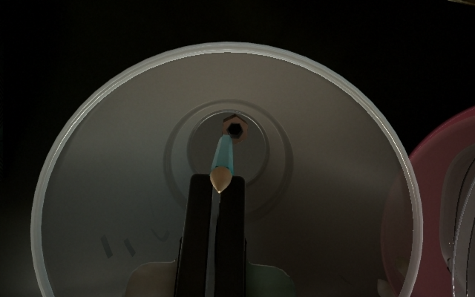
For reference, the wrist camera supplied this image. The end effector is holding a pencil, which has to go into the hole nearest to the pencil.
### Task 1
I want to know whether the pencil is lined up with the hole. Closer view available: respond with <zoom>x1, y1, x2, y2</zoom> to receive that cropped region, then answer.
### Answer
<zoom>160, 90, 260, 190</zoom>
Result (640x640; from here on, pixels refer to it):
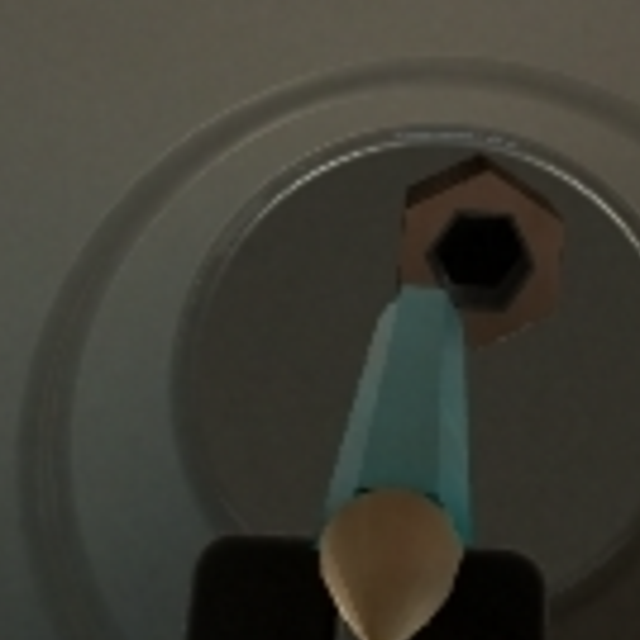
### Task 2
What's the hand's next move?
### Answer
Shift the pencil 5.6 mm right and 3.0 mm up in the image. Then push it straight in.
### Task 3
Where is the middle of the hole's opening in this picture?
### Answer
(480, 261)
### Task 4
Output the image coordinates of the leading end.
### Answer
(420, 323)
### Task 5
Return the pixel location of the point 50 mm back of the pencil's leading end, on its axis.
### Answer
(416, 432)
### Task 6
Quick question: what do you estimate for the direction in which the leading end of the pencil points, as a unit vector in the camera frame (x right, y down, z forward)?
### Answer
[-0.03, -0.16, 0.99]
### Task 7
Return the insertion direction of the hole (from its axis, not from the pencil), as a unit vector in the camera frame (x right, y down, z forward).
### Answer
[-0.03, -0.14, 0.99]
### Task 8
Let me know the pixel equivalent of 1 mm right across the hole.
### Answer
10.5
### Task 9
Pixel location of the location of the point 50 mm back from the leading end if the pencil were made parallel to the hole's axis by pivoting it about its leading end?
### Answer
(417, 413)
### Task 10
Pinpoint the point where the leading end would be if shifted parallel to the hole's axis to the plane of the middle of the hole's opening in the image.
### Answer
(421, 292)
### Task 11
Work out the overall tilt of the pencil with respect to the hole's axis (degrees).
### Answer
1°
